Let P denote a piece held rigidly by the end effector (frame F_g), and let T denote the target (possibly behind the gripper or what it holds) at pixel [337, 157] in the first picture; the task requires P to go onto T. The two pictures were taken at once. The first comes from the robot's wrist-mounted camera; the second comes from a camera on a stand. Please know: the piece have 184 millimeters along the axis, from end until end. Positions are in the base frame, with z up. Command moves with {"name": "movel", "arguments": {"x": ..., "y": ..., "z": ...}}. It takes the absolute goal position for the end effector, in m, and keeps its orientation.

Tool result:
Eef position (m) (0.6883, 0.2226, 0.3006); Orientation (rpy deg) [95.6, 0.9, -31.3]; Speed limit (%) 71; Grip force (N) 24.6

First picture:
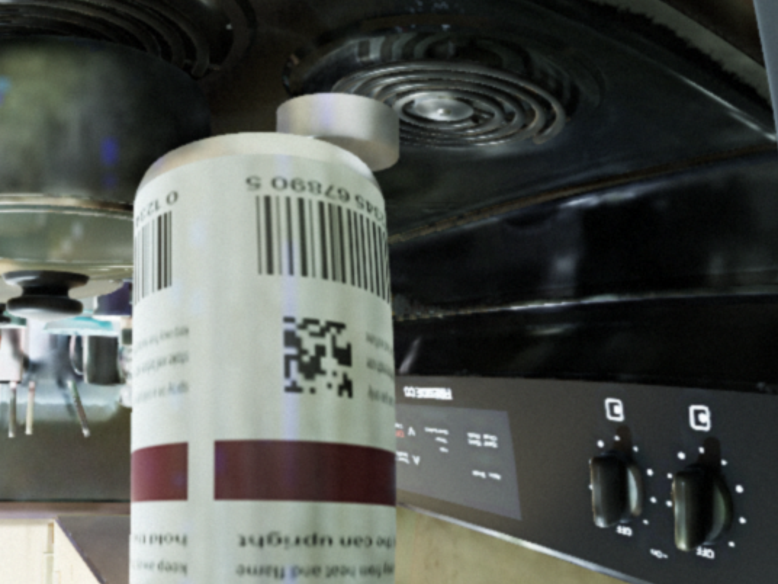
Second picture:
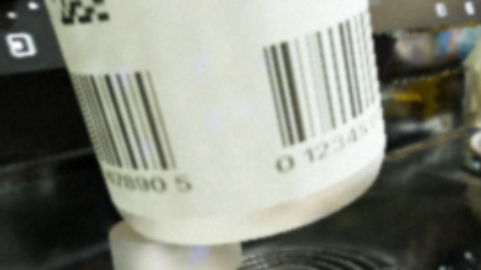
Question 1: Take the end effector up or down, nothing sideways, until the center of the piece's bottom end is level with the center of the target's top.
{"name": "movel", "arguments": {"x": 0.6883, "y": 0.2226, "z": 0.2942}}

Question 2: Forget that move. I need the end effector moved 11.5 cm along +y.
{"name": "movel", "arguments": {"x": 0.6883, "y": 0.3376, "z": 0.3006}}
